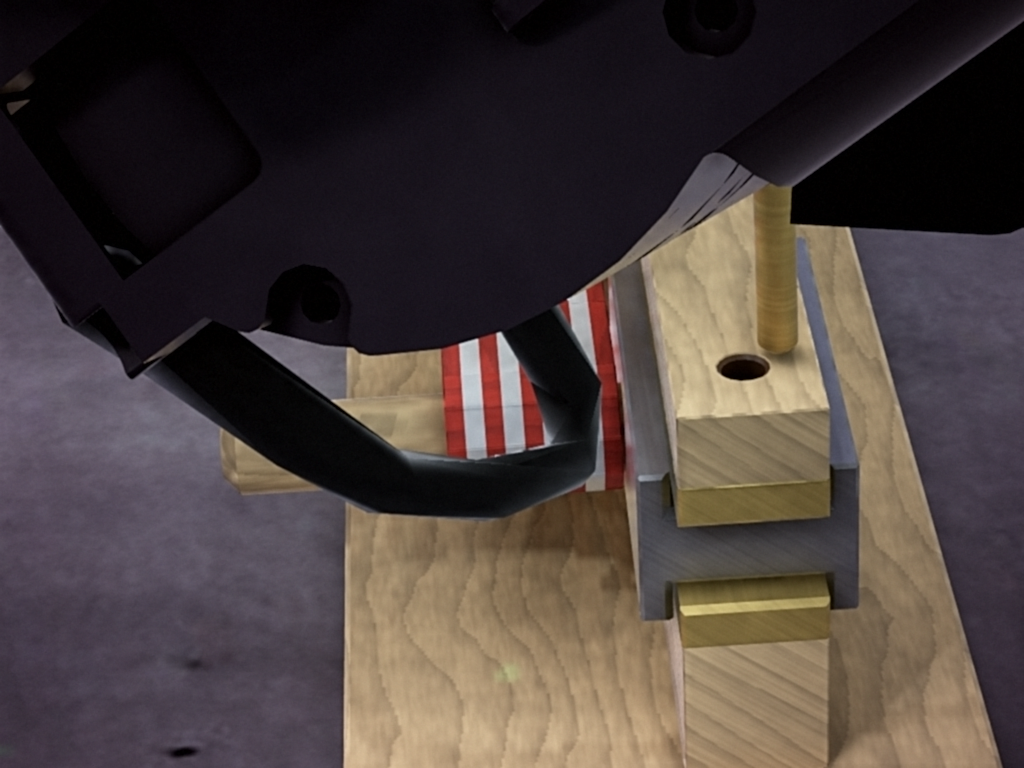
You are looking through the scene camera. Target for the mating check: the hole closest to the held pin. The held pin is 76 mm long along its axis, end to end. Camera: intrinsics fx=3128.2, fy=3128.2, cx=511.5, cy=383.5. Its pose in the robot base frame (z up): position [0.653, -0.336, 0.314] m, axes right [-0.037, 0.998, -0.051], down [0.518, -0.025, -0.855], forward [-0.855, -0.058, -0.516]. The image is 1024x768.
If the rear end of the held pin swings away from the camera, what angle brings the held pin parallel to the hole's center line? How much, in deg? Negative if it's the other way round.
+6
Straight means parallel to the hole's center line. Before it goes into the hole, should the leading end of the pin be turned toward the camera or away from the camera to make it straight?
toward
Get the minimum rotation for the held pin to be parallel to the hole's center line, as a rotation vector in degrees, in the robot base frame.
[-1, -6, 0]
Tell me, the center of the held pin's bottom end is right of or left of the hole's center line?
right
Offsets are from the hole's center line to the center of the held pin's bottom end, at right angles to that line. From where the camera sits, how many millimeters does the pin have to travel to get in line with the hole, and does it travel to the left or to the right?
5 mm, to the left
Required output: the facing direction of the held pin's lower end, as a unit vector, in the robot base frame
[-0.10, 0.02, -0.99]
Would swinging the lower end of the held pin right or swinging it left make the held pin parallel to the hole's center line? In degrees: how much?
left, 1°
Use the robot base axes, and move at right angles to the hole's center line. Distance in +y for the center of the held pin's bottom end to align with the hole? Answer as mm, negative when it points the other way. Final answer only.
-5
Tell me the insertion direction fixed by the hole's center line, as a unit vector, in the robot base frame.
[0.00, 0.00, -1.00]
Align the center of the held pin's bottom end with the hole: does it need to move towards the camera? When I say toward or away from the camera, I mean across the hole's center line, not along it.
yes
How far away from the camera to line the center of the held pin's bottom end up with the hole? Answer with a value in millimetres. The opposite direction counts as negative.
-4
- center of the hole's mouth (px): [743, 366]
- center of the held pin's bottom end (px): [777, 347]
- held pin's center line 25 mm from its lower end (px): [774, 204]
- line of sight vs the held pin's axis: 53°
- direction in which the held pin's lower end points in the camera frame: [0.07, 0.80, 0.60]
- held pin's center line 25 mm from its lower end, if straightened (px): [776, 195]
